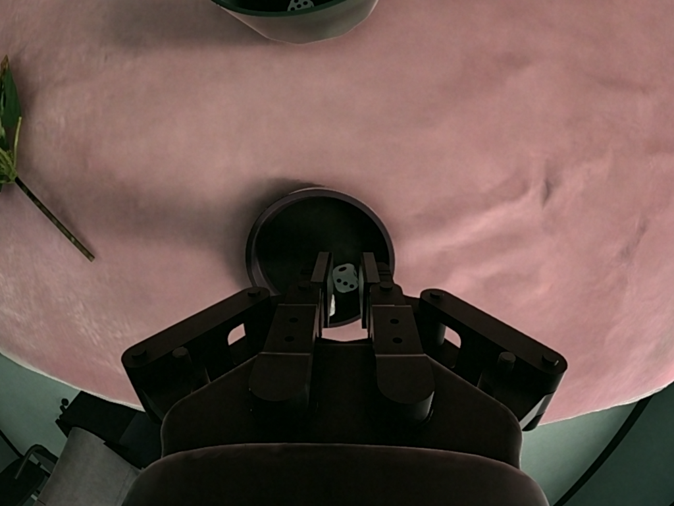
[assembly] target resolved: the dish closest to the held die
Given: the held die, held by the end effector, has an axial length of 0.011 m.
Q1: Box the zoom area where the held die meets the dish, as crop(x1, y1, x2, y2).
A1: crop(200, 110, 500, 410)
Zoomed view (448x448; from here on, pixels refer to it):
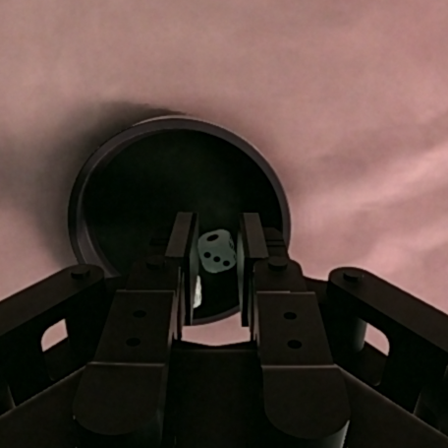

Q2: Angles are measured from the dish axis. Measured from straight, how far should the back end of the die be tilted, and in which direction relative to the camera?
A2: 5°, toward the camera

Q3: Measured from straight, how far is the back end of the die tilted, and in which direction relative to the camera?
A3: 5°, away from the camera

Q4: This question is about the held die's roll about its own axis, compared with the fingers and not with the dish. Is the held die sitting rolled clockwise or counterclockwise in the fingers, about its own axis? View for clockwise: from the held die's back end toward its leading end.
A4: counterclockwise

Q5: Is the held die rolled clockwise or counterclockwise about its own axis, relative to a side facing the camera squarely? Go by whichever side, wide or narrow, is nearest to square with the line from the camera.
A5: counterclockwise

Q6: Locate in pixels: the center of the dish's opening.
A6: (176, 232)

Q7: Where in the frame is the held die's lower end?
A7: (217, 243)

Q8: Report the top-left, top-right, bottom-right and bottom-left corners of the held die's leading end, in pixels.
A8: (198, 234), (228, 226), (236, 252), (208, 259)

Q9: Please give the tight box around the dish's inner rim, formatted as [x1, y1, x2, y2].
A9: [75, 129, 282, 319]

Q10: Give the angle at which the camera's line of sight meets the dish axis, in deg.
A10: 25°

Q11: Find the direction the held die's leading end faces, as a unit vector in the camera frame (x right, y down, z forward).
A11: [0.05, -0.44, 0.90]

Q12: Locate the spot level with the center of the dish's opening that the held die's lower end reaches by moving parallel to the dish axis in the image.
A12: (218, 236)
